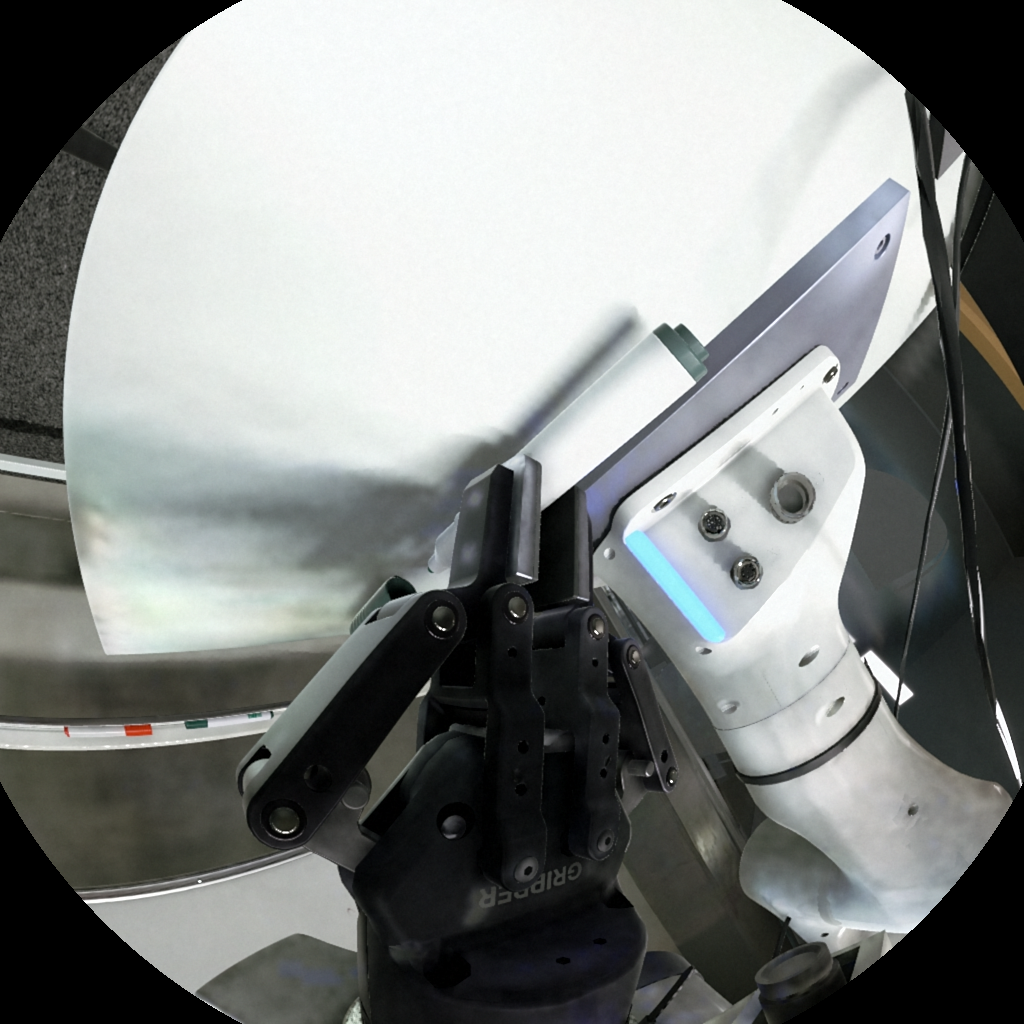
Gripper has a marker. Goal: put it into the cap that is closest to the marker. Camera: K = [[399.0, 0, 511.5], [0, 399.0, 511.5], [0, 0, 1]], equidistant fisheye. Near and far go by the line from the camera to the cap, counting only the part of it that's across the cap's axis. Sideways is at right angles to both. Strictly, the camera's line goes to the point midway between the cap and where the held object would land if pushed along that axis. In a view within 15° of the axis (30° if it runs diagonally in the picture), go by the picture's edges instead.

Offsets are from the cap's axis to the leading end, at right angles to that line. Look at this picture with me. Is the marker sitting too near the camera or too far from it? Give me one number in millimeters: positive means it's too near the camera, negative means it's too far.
+2.5 mm
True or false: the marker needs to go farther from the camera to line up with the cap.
True
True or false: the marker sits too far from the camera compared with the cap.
False
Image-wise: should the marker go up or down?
Up
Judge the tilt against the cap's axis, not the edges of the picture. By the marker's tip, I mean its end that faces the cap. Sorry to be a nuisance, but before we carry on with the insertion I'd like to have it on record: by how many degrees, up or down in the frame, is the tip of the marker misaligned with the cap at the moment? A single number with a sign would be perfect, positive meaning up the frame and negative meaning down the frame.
+2°
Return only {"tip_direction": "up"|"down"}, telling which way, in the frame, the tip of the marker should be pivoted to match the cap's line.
{"tip_direction": "down"}
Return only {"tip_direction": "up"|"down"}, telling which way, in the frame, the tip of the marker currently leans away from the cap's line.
{"tip_direction": "up"}
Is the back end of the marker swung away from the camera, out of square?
No
